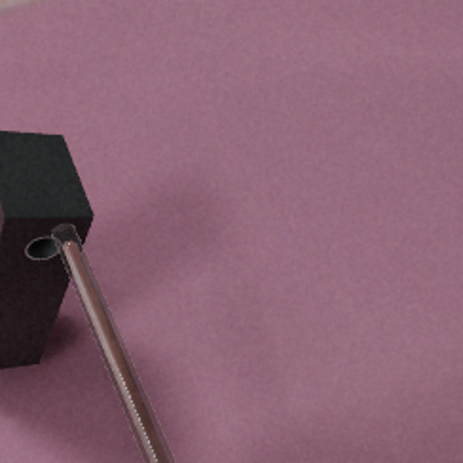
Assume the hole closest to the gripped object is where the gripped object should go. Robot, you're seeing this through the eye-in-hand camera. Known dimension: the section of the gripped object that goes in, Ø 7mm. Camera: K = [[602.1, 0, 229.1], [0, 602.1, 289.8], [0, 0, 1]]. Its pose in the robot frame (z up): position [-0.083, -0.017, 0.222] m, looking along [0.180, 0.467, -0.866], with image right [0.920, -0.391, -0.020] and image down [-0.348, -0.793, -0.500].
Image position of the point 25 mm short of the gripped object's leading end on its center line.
(93, 303)
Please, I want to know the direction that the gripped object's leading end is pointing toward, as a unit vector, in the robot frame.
[-0.04, 0.95, 0.30]
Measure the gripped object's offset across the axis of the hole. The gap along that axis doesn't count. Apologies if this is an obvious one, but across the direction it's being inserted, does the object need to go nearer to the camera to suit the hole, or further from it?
further
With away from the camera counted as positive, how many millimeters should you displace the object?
10.0 mm
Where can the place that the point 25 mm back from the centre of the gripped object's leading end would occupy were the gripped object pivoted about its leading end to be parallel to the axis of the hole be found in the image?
(85, 295)
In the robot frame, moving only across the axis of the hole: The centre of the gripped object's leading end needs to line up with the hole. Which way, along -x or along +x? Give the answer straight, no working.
-x
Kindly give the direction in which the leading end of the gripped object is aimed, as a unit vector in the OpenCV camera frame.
[-0.42, -0.89, 0.18]
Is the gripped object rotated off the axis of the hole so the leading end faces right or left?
Left
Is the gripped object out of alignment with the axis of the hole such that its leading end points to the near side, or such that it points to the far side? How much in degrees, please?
17° to the near side
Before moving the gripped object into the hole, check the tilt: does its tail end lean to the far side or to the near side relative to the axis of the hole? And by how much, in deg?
17° to the far side
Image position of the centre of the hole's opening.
(43, 248)
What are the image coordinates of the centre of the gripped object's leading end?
(61, 227)
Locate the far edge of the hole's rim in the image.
(47, 257)
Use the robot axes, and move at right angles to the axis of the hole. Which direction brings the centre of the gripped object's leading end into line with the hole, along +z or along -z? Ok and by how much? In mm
9.5 mm -z
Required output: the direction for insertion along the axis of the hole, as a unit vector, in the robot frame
[0.00, 1.00, 0.00]
